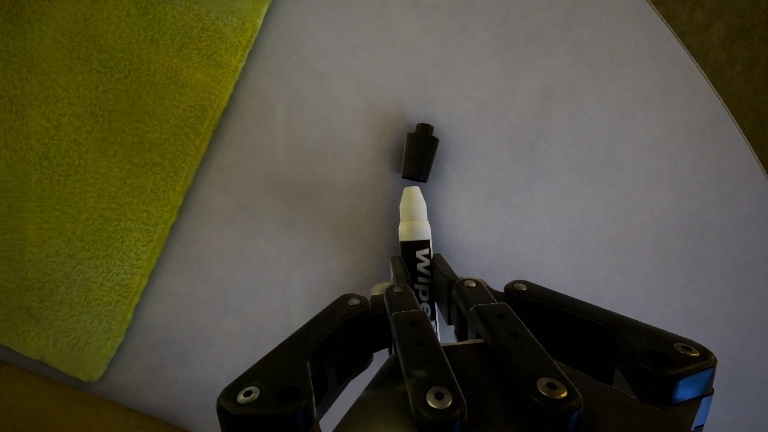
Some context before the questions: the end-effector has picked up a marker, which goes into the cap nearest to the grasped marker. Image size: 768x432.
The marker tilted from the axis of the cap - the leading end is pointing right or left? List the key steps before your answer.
Leading end at (411, 187)
50 mm back along its center line: (417, 280)
If it were straight, that would be at (393, 277)
The difference has a component of 24.8 px right
At about 1.86 px/mm, that's 24.8 / 1.86 = 13.3 mm
Its rear end leans asin(13.3 / 50) = 15° that way, so its leading end points left
Answer: Left
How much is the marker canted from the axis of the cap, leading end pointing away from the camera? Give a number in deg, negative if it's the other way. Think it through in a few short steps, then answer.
If it were straight, the marker would be seen about 85° from end-on
It's seen about 81° from end-on
Its rear end leans 85 - 81 = 4° closer to the camera, so its leading end points farther from the camera
Answer: 4
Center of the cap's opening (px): (414, 179)
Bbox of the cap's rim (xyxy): [401, 176, 427, 182]
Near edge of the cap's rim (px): (414, 177)
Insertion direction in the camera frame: [0.20, -0.98, -0.02]
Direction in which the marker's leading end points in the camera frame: [-0.06, -1.00, 0.07]
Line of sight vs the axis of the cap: 83 degrees
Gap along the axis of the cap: 5.3 mm
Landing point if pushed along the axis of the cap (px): (413, 178)
